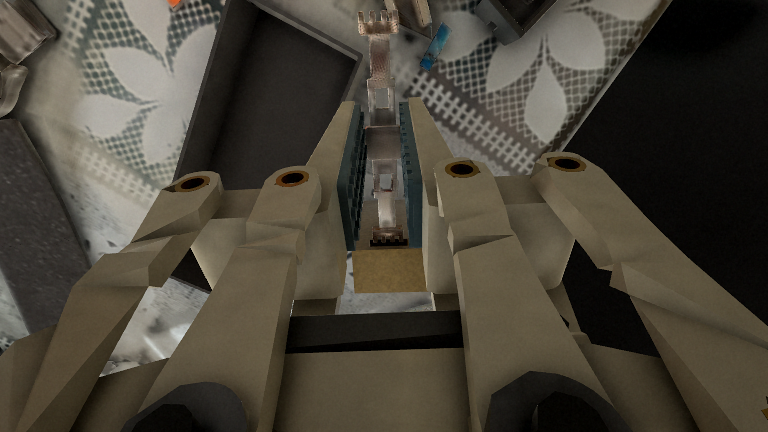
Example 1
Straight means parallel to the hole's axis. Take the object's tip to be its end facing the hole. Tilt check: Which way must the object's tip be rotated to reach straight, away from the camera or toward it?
The tip must be rotated 7° toward the camera.
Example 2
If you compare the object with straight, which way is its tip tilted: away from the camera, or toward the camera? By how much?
Away from the camera, 7 degrees
